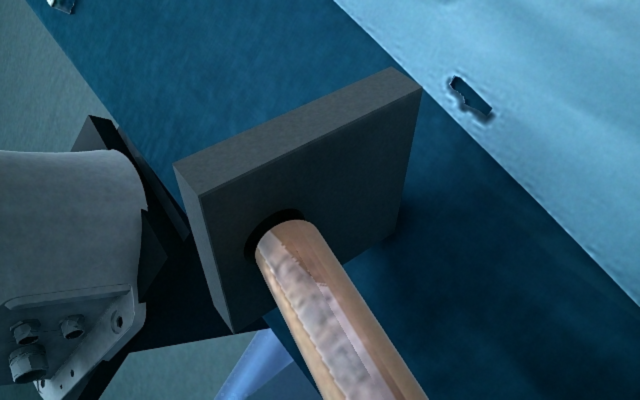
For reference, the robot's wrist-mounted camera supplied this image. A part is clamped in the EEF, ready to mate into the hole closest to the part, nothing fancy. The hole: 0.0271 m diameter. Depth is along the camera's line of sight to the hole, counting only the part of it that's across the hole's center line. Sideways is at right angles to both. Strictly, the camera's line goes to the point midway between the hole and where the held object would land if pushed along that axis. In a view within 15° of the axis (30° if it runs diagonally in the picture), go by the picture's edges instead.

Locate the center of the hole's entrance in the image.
[275, 237]
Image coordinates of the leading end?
[285, 242]
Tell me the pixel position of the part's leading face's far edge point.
[298, 258]
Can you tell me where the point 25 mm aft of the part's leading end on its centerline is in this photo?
[313, 292]
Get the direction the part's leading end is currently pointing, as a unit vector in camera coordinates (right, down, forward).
[-0.43, -0.61, 0.67]
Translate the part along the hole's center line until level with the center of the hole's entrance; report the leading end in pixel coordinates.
[280, 236]
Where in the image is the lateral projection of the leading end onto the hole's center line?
[280, 243]
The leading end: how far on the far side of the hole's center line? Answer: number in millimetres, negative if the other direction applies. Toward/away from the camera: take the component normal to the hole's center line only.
1.8
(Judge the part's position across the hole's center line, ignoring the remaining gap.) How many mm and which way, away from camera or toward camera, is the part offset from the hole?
1.8 mm away from the camera.
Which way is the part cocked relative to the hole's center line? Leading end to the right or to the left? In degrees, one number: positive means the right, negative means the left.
9
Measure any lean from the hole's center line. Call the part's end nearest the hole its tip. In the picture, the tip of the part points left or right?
right
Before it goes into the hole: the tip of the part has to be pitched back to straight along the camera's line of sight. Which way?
Toward the lens
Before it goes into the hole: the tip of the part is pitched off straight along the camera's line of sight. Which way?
Away from the lens
